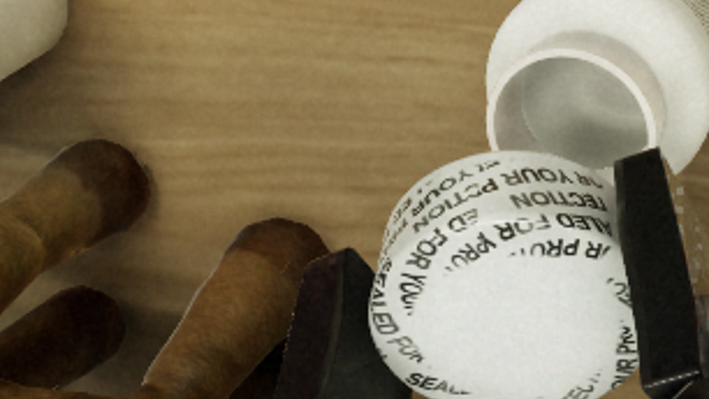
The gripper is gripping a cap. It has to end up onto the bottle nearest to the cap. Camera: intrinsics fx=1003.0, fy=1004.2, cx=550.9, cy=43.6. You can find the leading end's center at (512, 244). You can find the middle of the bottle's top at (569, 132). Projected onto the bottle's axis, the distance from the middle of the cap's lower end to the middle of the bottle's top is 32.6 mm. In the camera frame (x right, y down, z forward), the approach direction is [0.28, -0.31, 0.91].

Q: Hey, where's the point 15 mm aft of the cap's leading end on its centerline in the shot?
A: (511, 321)

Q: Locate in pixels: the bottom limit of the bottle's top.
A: (568, 212)

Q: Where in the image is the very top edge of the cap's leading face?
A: (510, 143)

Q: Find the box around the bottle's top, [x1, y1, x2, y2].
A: [486, 48, 657, 211]

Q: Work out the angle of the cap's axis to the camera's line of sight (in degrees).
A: 44°

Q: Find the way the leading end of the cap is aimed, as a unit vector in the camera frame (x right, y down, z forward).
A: [-0.02, -0.54, 0.84]

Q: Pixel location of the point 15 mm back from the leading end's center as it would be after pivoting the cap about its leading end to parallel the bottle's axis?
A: (477, 298)

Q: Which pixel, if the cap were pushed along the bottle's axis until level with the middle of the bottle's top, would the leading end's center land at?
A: (569, 154)

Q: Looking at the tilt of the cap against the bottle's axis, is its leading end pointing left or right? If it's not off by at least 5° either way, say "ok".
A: Left

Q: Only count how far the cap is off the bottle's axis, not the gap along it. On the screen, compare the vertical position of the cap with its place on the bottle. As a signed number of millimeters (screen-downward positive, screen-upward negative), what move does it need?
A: -4.4 mm

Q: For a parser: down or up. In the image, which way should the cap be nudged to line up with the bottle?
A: up

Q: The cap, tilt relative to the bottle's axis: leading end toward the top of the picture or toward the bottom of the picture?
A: Up
